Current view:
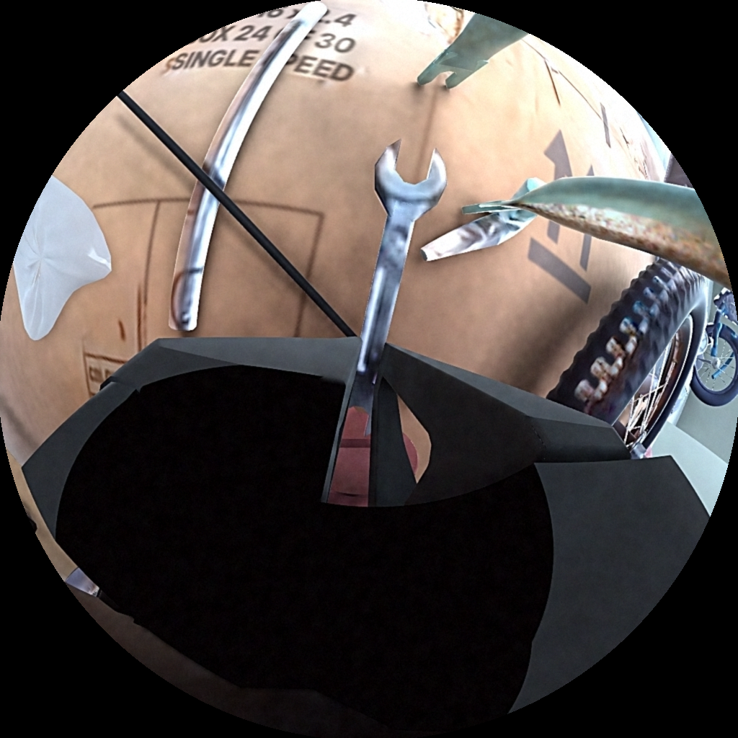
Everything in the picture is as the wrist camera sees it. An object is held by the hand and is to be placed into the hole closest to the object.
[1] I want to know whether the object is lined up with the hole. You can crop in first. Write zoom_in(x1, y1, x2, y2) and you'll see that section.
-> zoom_in(230, 230, 470, 470)
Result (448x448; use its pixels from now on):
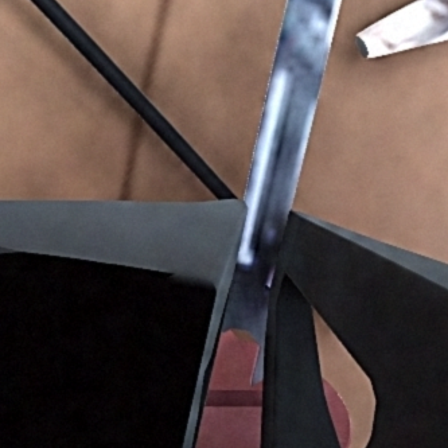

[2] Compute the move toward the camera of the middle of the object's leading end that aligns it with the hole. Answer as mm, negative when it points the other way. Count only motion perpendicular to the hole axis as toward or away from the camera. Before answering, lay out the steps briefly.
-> Leading end at [227, 379], hole at [225, 398]
Gap along the axis ≈ 2.9 mm
Pushed straight in, it lands at [225, 389]
Its miss has a component of 8.5 px away from the camera
Scale that way ≈ 2.51 px/mm
Offset = 8.5 / 2.51 = 3.4 mm
Answer: 3.4

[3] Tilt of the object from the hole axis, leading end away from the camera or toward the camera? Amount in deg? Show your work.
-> Leading end at [227, 379]
50 mm back along its center line: [276, 165]
If it were straight, that would be at [271, 159]
The difference has a component of 3.1 px toward the camera
At about 0.64 px/mm, that's 3.1 / 0.64 = 4.8 mm
Its back end leans asin(4.8 / 50) = 6° that way, so its leading end points away from the camera
Answer: away, 6 degrees

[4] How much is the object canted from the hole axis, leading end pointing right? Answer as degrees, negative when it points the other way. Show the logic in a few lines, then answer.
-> Leading end at [227, 379]
50 mm back along its center line: [276, 165]
If it were straight, that would be at [271, 159]
The difference has a component of 6.2 px right
At about 5.36 px/mm, that's 6.2 / 5.36 = 1.2 mm
Its back end leans asin(1.2 / 50) = 1° that way, so its leading end points left
Answer: -1

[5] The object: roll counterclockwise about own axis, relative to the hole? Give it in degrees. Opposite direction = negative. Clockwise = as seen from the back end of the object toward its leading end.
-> -13
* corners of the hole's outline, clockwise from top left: [170, 388], [272, 390], [280, 406], [172, 406]
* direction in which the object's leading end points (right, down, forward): [-0.21, 0.89, 0.41]
